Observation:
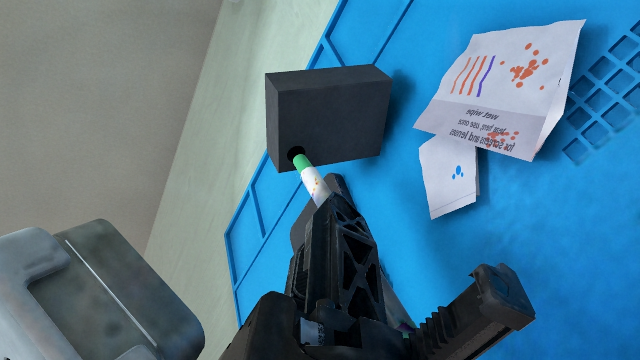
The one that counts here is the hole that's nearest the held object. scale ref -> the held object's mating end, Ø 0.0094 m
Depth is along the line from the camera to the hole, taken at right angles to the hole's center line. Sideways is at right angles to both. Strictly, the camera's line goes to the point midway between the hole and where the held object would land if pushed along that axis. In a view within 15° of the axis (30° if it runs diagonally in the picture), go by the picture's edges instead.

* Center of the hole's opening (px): (296, 154)
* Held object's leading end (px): (298, 158)
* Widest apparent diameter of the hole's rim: 19 px
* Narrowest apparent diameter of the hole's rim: 15 px
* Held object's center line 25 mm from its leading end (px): (318, 191)
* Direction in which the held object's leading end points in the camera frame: [-0.42, -0.67, 0.61]
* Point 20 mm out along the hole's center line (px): (308, 174)
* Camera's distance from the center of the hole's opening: 21.6 cm
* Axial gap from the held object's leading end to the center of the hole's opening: 9 mm
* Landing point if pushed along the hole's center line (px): (293, 149)
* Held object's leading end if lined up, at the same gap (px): (301, 163)
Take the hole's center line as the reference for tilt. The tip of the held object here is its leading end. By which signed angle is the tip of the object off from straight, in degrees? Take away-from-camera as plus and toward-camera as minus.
-10°
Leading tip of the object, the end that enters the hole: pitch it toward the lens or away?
Away
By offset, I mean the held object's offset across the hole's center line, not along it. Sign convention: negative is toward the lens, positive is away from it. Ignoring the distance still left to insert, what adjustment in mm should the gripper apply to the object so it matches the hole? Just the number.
4
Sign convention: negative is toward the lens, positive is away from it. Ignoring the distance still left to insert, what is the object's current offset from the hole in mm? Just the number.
-4
